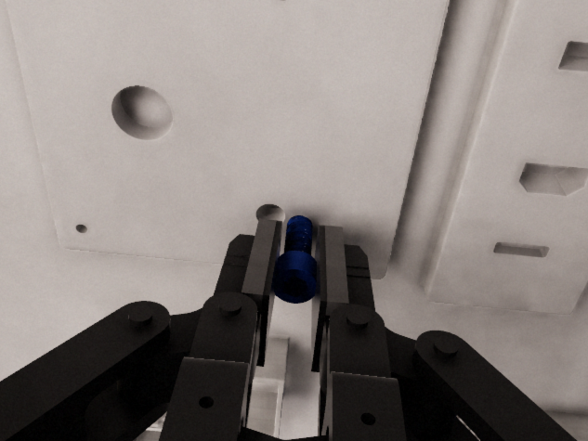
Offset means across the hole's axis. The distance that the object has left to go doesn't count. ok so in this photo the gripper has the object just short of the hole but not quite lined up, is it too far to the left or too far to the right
too far to the right

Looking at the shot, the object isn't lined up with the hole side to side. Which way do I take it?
Left

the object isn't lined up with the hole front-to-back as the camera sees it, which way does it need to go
forward, toward the camera

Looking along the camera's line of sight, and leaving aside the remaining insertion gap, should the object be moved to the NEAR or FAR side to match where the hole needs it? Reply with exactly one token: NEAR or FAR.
NEAR

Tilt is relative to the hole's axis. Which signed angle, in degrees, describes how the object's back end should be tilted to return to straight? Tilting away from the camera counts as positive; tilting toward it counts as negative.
+4°

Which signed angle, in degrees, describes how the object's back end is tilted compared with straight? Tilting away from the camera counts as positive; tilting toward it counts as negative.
-4°
